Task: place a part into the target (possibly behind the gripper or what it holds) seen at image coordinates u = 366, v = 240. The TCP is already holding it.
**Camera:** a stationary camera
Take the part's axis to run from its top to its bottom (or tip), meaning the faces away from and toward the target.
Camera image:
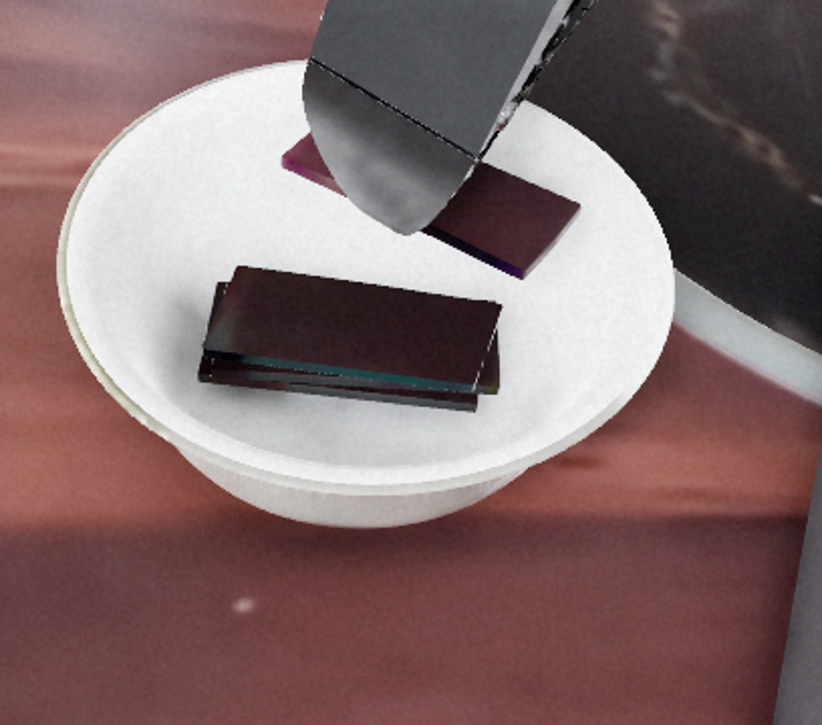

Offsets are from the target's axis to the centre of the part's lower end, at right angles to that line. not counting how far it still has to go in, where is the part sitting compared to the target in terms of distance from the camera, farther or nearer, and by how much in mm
farther, 11.9 mm
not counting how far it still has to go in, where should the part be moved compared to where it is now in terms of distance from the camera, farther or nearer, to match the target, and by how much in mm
nearer, 11.9 mm
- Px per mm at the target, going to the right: 5.5
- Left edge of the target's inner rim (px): [87, 209]
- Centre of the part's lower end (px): [428, 189]
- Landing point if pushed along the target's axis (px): [427, 203]
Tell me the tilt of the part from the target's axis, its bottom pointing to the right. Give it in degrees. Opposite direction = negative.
0
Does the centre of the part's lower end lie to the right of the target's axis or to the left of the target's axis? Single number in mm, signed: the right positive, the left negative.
+10.3
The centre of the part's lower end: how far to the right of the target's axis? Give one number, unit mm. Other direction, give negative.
+10.3
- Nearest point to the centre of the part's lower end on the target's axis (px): [367, 227]
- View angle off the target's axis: 47°
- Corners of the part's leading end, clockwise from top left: [279, 166], [342, 107], [580, 213], [526, 283]
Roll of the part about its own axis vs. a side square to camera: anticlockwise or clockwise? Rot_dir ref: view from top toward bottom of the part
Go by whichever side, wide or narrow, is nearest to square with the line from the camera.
Clockwise
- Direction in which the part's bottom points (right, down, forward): [-0.07, 0.65, 0.76]
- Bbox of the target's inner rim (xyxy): [85, 71, 645, 468]
